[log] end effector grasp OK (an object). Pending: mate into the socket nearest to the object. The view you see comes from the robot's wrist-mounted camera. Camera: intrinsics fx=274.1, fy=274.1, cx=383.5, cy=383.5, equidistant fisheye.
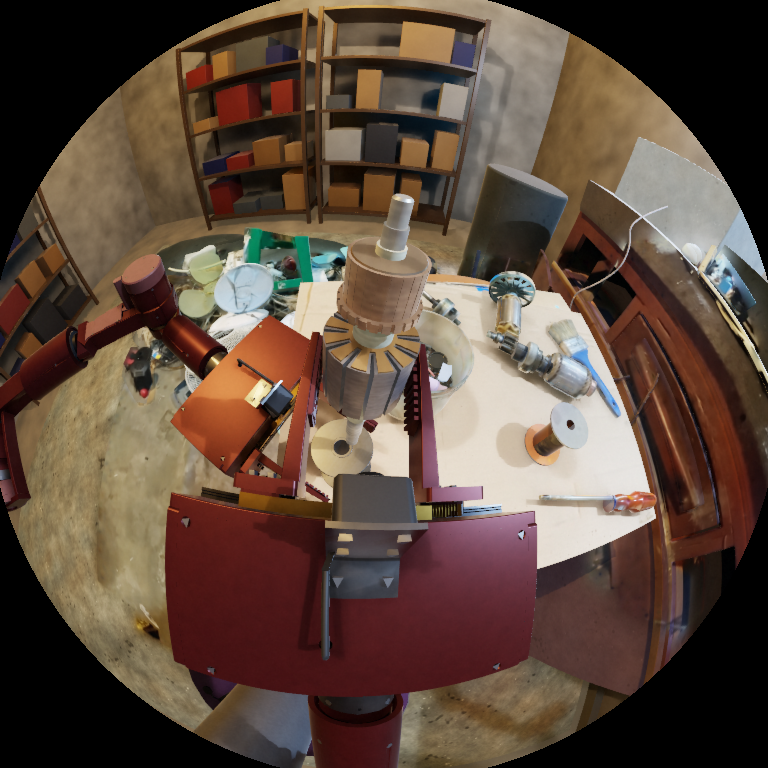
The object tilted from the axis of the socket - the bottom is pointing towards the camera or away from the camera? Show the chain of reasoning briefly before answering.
Bottom at (351, 440)
50 mm back along its center line: (357, 410)
If it were straight, that would be at (349, 413)
The difference has a component of 2.6 px away from the camera
At about 1.35 px/mm, that's 2.6 / 1.35 = 1.9 mm
Its top leans asin(1.9 / 50) = 2° that way, so its bottom points towards the camera
=> towards

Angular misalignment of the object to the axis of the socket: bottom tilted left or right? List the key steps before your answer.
Bottom at (351, 440)
50 mm back along its center line: (357, 410)
If it were straight, that would be at (349, 413)
The difference has a component of 8.3 px right
At about 1.51 px/mm, that's 8.3 / 1.51 = 5.5 mm
Its top leans asin(5.5 / 50) = 6° that way, so its bottom points left
=> left
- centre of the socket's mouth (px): (341, 447)
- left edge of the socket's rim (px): (333, 448)
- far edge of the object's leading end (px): (350, 434)
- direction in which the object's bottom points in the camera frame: [-0.18, 0.57, 0.80]
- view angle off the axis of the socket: 19°
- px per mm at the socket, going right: 1.1

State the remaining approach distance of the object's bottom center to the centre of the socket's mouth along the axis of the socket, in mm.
Unclear from this far: probably 0 to 24 mm. A closer look would settle it.
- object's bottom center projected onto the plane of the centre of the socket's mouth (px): (352, 446)
